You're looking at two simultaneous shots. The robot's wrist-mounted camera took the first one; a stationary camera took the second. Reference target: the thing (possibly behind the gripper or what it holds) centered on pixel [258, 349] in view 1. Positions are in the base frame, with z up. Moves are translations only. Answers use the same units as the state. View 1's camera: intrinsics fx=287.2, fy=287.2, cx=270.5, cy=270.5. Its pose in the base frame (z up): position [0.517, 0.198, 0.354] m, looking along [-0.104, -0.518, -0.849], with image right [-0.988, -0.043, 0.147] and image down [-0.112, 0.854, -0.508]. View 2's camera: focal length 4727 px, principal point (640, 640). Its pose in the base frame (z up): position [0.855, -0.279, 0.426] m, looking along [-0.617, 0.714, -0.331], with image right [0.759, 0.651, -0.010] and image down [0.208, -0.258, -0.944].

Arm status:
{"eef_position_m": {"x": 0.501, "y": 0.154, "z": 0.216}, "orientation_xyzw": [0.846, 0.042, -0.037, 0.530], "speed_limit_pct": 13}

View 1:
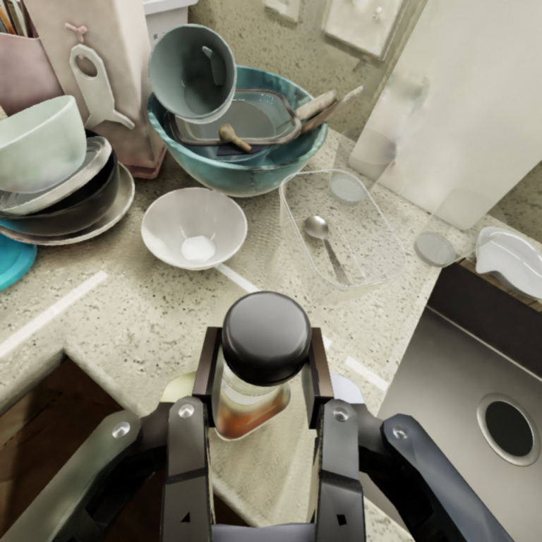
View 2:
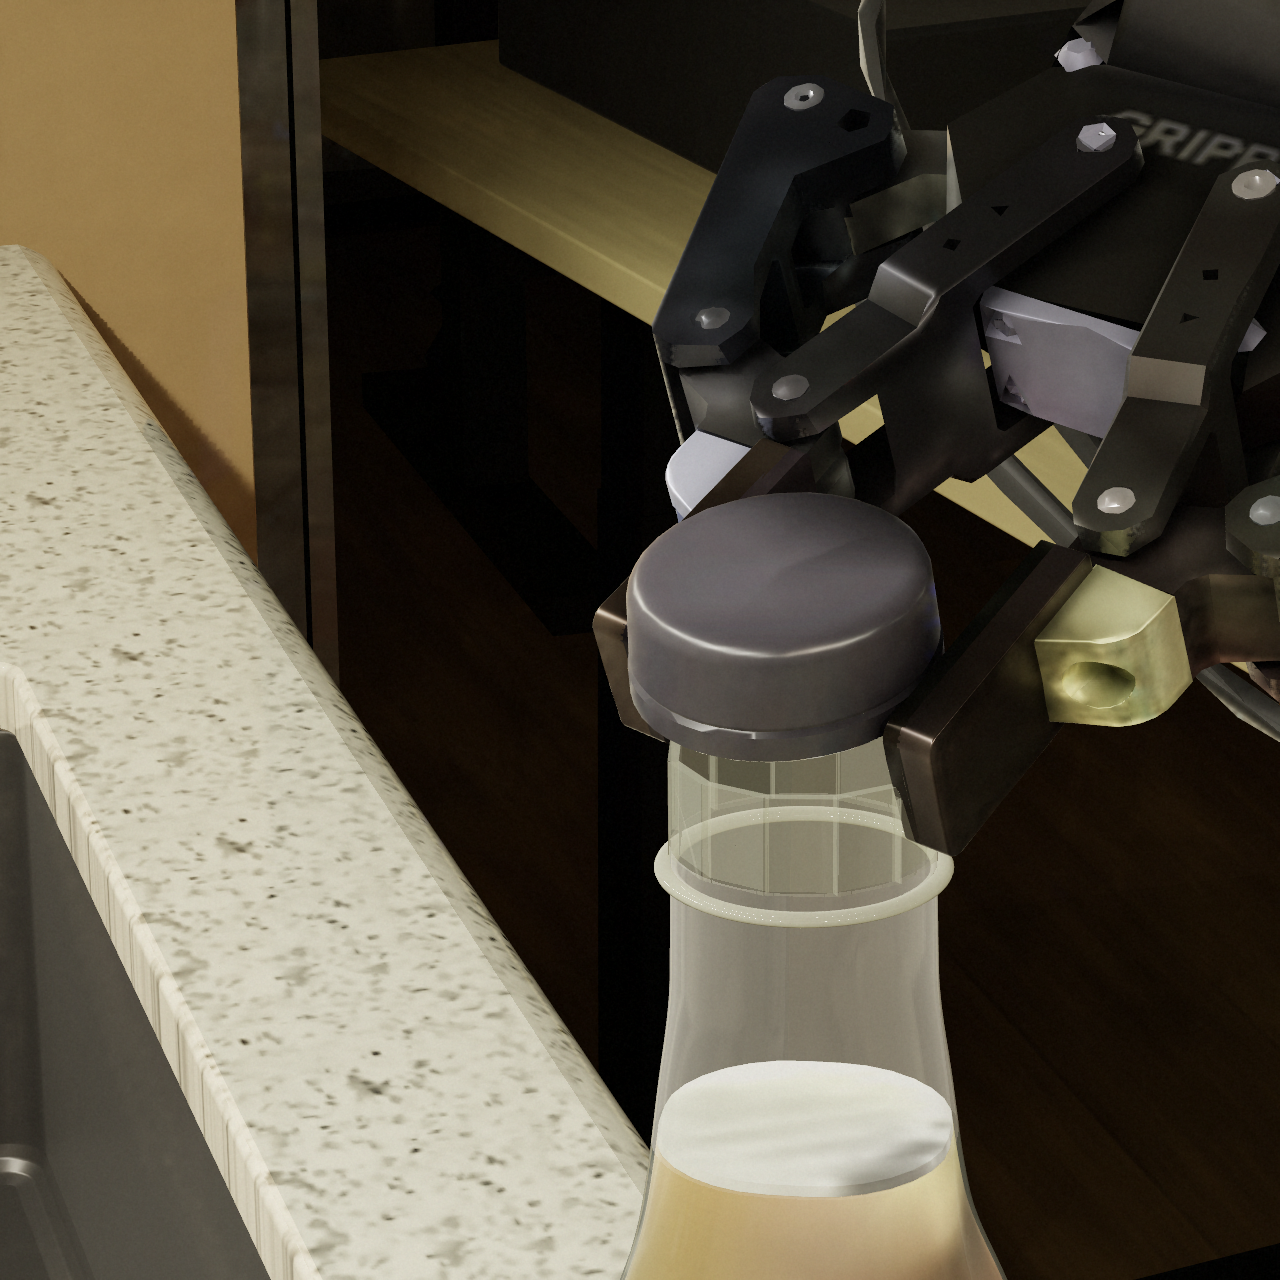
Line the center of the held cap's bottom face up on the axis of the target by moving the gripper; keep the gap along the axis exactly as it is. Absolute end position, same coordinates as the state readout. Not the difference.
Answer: {"x": 0.503, "y": 0.154, "z": 0.216}
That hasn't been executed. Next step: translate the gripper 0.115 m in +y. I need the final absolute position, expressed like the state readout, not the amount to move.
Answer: {"x": 0.501, "y": 0.269, "z": 0.216}
